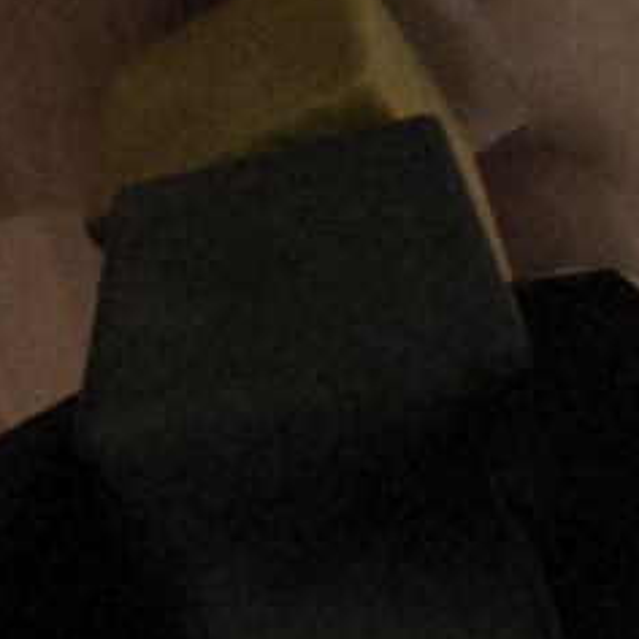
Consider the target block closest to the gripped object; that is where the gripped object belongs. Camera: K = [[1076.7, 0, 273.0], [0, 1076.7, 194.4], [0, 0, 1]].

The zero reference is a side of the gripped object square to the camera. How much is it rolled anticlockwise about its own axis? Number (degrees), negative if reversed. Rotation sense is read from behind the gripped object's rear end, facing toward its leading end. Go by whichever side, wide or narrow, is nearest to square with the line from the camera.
7
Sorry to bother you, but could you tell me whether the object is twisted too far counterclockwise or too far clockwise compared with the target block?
Clockwise
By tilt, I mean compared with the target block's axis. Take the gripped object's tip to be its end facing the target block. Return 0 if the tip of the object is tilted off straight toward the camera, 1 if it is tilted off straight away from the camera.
1
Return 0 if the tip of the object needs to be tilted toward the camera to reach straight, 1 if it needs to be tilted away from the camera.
0
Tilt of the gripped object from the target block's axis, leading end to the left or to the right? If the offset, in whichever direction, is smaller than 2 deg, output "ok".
ok
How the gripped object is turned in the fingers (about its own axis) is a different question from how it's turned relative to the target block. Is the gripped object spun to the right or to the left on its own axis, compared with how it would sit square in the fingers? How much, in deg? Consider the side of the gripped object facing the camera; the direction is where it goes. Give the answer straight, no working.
Right, 6 deg
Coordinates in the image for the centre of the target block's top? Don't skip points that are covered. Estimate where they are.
(307, 270)
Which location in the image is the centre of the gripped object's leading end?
(309, 291)
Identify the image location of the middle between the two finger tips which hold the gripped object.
(338, 449)
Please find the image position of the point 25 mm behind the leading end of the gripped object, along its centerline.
(335, 519)
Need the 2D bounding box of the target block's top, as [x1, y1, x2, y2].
[75, 69, 525, 429]
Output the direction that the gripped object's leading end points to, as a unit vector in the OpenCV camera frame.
[-0.04, -0.50, 0.86]
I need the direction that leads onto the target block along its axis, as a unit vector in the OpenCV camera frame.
[-0.03, -0.57, 0.82]
